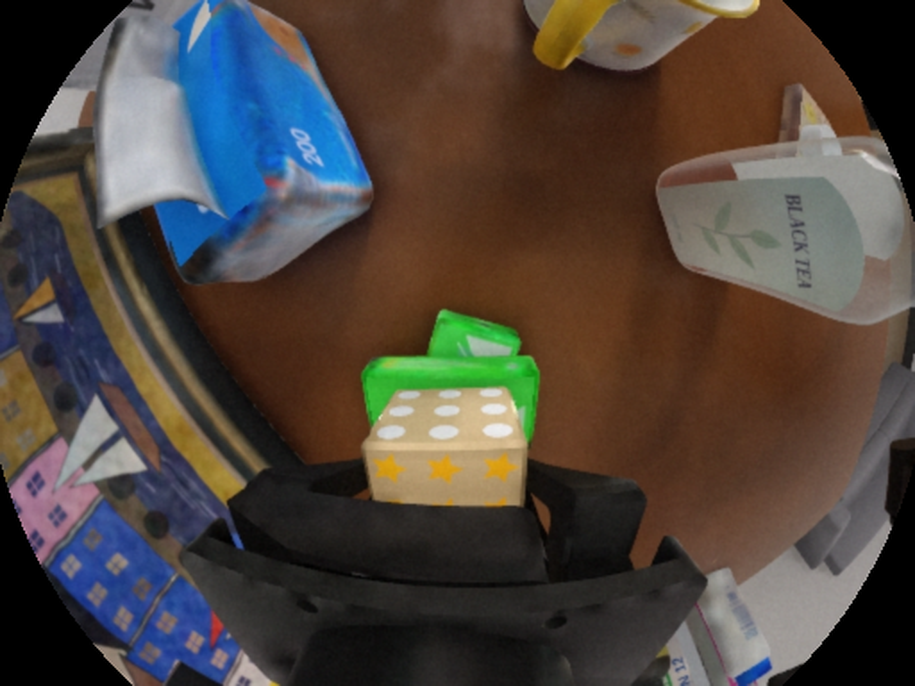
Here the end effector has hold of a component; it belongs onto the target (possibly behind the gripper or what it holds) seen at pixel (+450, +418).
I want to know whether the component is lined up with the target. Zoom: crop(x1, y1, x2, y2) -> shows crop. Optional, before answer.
crop(360, 260, 720, 620)
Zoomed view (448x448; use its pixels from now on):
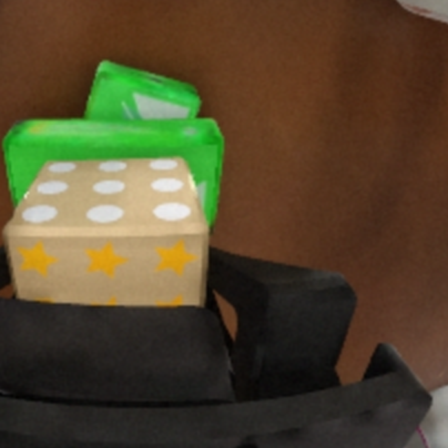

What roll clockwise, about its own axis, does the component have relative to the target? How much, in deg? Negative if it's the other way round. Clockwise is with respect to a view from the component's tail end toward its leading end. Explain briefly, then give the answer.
Across its leading end, its midline runs from (51, 222) to (184, 219)
Matched to the target, that would run from (51, 220) to (184, 221)
So it's rolled about 2° counterclockwise
=> -2

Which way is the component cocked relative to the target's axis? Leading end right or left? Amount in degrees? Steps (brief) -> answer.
Leading end at (117, 221)
30 mm back along its center line: (113, 265)
If it were straight, that would be at (114, 275)
The difference has a component of 1.6 px left
At about 3.05 px/mm, that's 1.6 / 3.05 = 0.5 mm
Its tail end leans asin(0.5 / 30) = 1° that way, so its leading end points right
=> right, 1 deg

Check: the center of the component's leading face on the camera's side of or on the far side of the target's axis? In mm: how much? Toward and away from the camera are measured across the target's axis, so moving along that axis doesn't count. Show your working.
Leading end at (117, 221), target at (113, 196)
Gap along the axis ≈ 5.3 mm
Pushed straight on, it lands at (117, 213)
Its miss has a component of 16.7 px away from the camera
Scale that way ≈ 2.06 px/mm
Offset = 16.7 / 2.06 = 8.1 mm
=> far side, 8.1 mm

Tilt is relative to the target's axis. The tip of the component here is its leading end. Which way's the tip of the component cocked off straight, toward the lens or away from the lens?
Away

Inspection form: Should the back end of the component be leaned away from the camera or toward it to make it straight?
The back end should be leaned 8° away from the camera.

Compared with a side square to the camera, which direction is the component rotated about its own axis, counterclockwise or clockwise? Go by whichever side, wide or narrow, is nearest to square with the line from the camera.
counterclockwise

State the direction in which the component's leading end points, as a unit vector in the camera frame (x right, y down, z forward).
[0.04, -0.20, 0.98]

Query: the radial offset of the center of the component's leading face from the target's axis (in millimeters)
8.4 mm
